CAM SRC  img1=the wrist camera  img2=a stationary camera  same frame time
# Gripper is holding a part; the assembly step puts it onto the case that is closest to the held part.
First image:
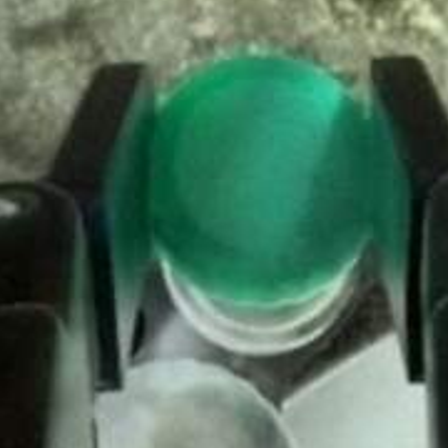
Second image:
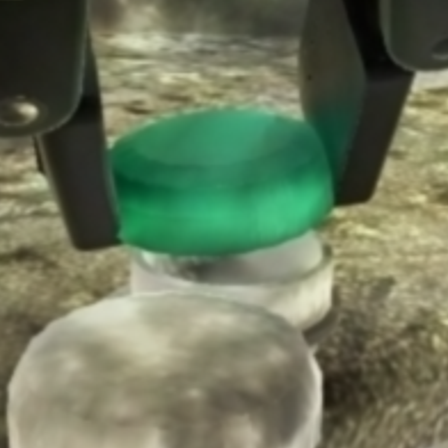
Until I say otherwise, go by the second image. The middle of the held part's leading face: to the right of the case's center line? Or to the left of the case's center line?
left
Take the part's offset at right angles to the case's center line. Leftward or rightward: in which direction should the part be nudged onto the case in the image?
Rightward
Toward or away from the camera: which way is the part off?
Away from the camera
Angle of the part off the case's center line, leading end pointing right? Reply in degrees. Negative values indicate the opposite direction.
+5
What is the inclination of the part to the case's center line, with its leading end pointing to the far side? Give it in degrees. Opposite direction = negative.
+4
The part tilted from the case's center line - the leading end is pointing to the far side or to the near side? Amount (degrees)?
4° to the far side
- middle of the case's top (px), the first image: [265, 235]
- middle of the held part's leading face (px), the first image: [260, 182]
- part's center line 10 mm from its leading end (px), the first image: [260, 161]
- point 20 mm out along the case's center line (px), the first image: [283, 186]
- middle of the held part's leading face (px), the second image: [220, 205]
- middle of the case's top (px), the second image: [233, 247]
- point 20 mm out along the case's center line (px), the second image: [235, 102]
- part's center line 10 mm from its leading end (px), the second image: [214, 137]
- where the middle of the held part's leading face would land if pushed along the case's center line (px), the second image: [220, 232]
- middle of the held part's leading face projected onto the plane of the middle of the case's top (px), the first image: [257, 192]
